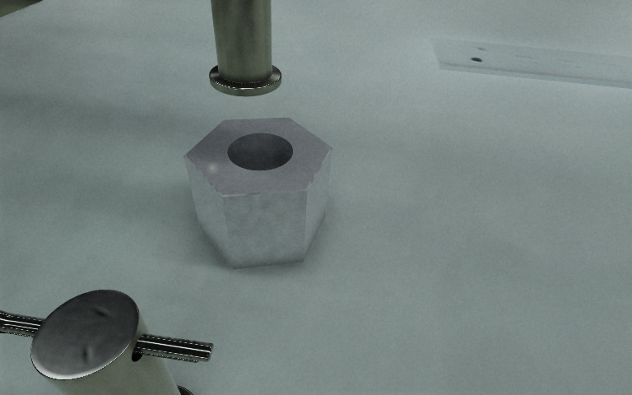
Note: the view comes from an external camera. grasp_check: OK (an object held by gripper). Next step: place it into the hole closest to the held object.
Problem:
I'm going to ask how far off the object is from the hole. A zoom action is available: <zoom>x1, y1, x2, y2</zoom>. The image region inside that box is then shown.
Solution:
<zoom>120, 0, 390, 270</zoom>
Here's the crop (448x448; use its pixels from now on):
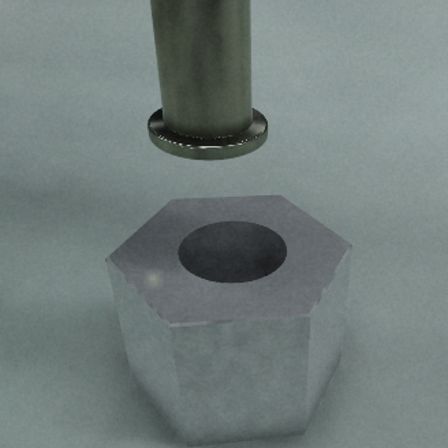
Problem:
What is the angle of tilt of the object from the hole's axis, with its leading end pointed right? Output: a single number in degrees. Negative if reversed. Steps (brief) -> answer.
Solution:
Leading end at (209, 134)
20 mm back along its center line: (203, 41)
If it were straight, that would be at (202, 41)
The difference has a component of 1.0 px right
At about 4.96 px/mm, that's 1.0 / 4.96 = 0.2 mm
Its top leans asin(0.2 / 20) = 1° that way, so its leading end points left
So: -1
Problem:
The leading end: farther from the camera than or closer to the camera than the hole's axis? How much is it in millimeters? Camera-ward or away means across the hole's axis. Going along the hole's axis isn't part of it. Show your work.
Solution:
Leading end at (209, 134), hole at (233, 250)
Gap along the axis ≈ 30.6 mm
Pushed straight in, it lands at (217, 246)
Its miss has a component of 3.9 px farther from the camera
Scale that way ≈ 2.21 px/mm
Offset = 3.9 / 2.21 = 1.8 mm
So: 1.8 mm farther
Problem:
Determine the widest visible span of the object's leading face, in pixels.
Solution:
119
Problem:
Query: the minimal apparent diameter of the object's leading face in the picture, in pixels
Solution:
50
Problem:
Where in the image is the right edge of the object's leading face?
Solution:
(267, 134)
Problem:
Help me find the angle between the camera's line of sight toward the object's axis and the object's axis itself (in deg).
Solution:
66
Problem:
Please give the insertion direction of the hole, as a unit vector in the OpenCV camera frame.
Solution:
[-0.06, 0.74, 0.67]
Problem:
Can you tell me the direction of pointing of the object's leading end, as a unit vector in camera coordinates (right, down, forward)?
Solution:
[-0.07, 0.75, 0.66]
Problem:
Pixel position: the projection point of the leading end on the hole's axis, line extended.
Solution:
(227, 138)
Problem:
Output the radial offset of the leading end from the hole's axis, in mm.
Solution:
4.3
